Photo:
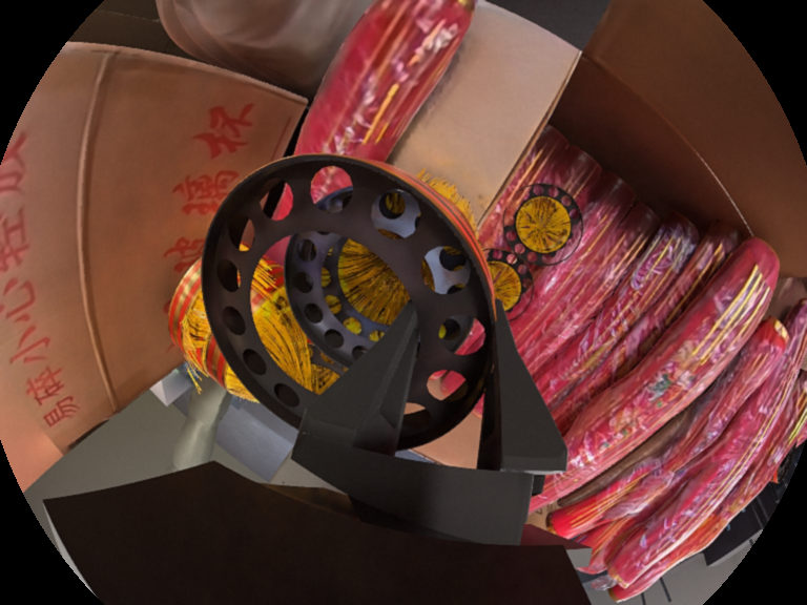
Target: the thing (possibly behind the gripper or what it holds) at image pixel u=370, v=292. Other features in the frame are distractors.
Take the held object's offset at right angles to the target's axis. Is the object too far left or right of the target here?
right
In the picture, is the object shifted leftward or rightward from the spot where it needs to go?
It's shifted rightward.
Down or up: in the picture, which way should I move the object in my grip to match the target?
down
